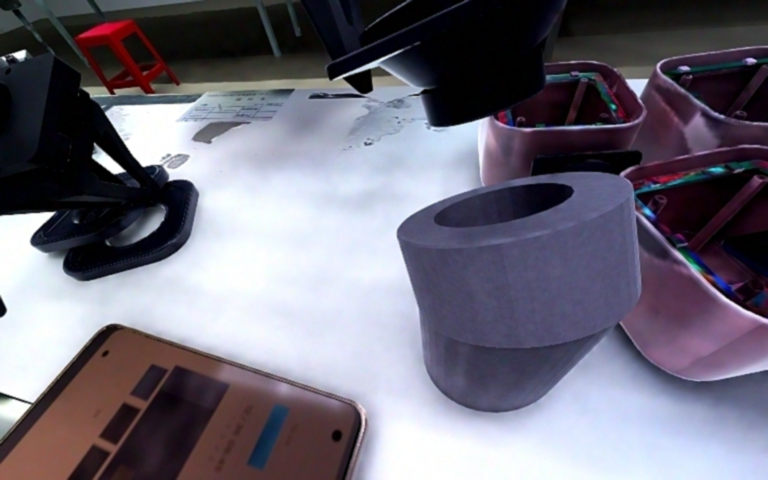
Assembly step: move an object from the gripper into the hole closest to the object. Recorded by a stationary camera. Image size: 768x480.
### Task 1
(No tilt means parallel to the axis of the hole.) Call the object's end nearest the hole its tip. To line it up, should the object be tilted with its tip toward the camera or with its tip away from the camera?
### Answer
Tilt it 12° with its tip toward the camera.
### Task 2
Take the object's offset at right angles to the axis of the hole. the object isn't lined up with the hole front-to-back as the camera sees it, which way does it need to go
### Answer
back, away from the camera
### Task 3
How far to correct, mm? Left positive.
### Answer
1.4 mm
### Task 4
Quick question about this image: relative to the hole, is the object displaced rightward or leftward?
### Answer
It's displaced rightward.
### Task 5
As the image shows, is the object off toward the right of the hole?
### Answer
Yes
